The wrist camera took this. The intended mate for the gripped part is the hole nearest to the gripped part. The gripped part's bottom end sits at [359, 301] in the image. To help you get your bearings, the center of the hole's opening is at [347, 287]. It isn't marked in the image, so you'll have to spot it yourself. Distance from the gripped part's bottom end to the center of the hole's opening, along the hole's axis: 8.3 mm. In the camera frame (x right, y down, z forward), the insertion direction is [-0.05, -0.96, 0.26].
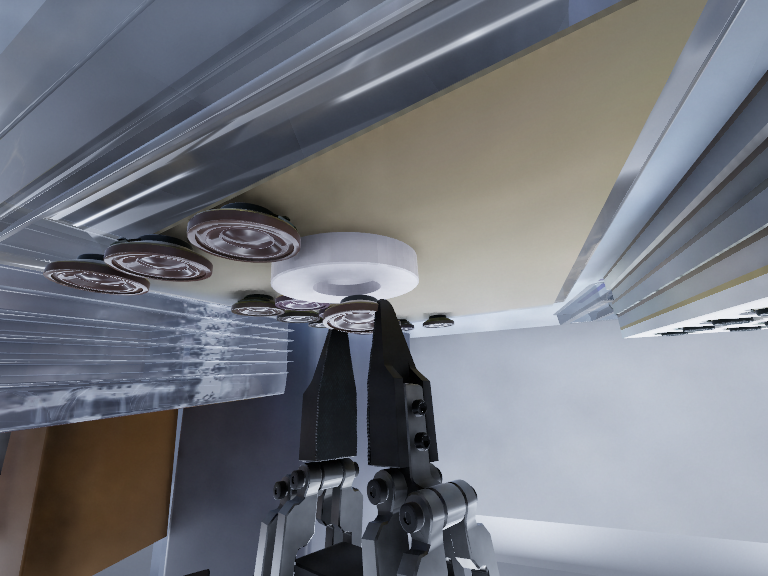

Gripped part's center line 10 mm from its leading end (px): [359, 322]
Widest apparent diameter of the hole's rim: 68 px
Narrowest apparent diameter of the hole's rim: 18 px
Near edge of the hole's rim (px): [346, 277]
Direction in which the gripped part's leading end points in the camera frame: [-0.04, -0.91, 0.42]
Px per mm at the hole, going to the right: 2.1
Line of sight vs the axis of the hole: 75°
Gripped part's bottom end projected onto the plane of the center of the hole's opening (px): [359, 284]
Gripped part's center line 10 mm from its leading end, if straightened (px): [360, 323]
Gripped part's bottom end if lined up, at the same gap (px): [347, 304]
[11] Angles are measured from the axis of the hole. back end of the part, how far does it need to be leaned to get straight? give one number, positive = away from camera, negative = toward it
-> +9°
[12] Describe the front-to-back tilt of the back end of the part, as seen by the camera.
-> Leaning toward the camera
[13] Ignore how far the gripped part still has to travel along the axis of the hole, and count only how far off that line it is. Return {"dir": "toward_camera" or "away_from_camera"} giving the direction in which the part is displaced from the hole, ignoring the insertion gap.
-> {"dir": "toward_camera"}
